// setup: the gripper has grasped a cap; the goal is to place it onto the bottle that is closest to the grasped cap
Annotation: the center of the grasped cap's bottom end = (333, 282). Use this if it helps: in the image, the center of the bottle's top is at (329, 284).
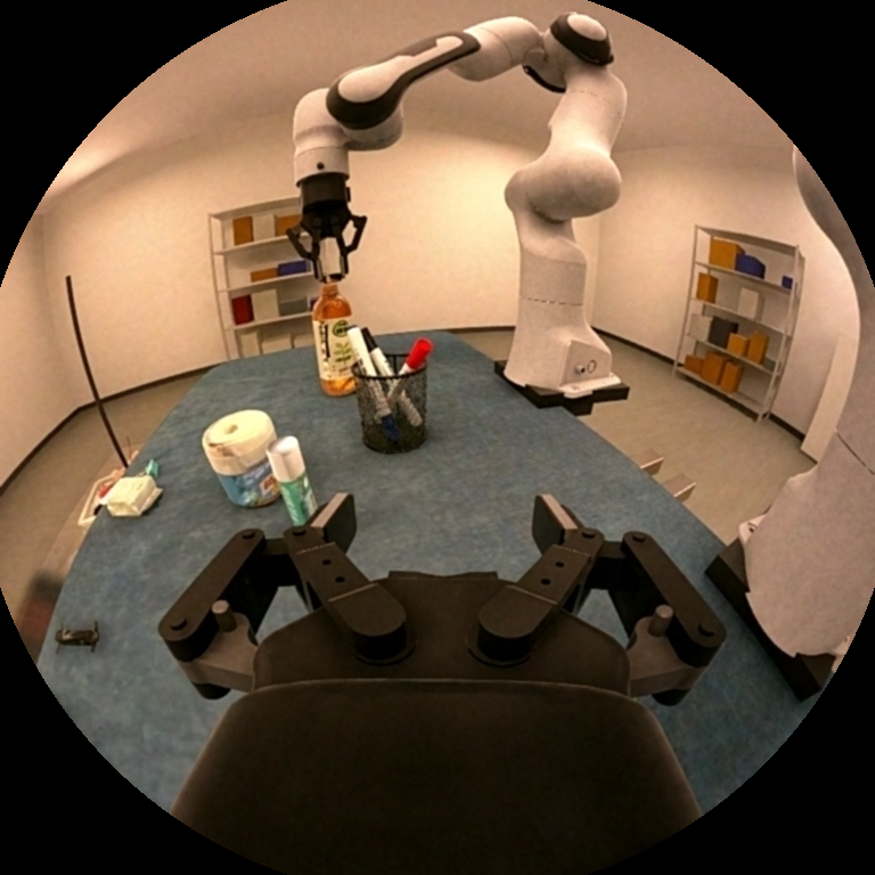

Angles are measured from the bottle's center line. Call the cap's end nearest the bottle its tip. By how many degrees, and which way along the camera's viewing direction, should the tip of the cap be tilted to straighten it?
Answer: 6° away from the camera
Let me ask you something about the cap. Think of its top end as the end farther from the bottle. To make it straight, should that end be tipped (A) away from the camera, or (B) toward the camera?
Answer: B
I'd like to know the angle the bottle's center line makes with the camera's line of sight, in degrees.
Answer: 87
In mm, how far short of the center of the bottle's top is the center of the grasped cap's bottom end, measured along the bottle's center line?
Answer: 2 mm
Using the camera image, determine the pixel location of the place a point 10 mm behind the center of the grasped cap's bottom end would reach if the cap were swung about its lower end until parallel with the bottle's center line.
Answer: (332, 276)
